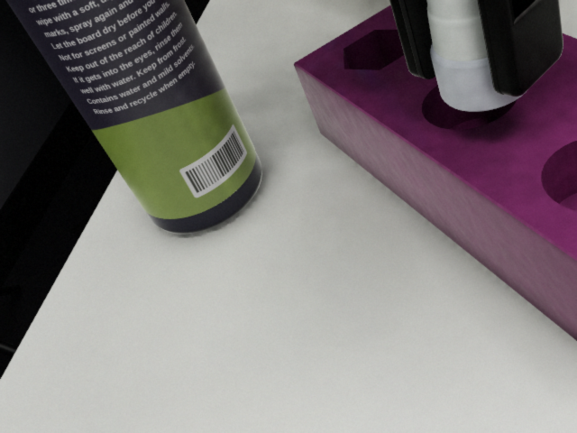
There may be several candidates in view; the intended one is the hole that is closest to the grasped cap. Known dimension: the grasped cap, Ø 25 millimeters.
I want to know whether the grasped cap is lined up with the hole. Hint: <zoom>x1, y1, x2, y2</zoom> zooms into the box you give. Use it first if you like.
<zoom>277, 0, 577, 300</zoom>
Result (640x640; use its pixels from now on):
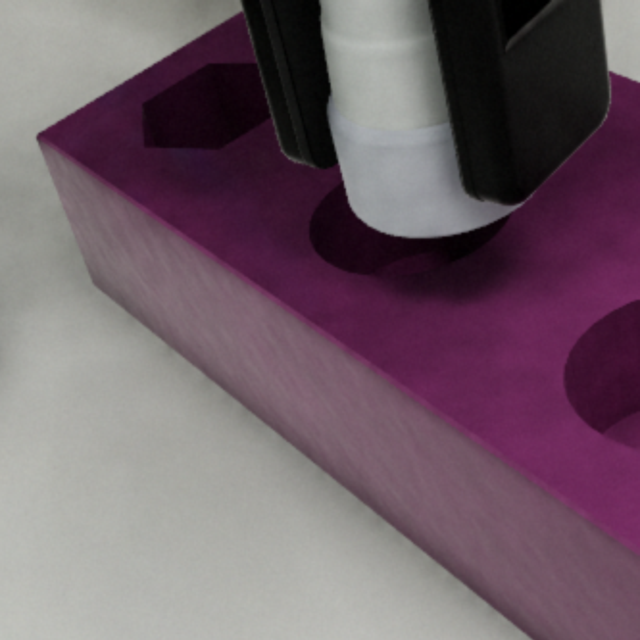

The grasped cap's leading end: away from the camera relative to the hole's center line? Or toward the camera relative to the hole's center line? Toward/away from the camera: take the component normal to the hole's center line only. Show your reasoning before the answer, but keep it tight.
Bottom at [447, 178], hole at [409, 211]
Gap along the axis ≈ 13.9 mm
Pushed straight in, it lands at [463, 263]
Its miss has a component of 62.3 px toward the camera
Scale that way ≈ 4.32 px/mm
Offset = 62.3 / 4.32 = 14.4 mm
Answer: toward

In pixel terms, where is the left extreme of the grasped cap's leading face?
[349, 202]

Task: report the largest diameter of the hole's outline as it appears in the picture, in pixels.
211 px

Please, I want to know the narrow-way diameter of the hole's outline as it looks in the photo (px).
117 px

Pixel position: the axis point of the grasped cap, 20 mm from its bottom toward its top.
[420, 40]

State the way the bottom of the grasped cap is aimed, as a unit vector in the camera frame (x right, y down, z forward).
[0.34, 0.70, 0.63]

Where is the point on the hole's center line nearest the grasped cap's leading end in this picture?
[392, 129]

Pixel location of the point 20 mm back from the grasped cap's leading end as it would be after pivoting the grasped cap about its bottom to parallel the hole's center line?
[421, 40]
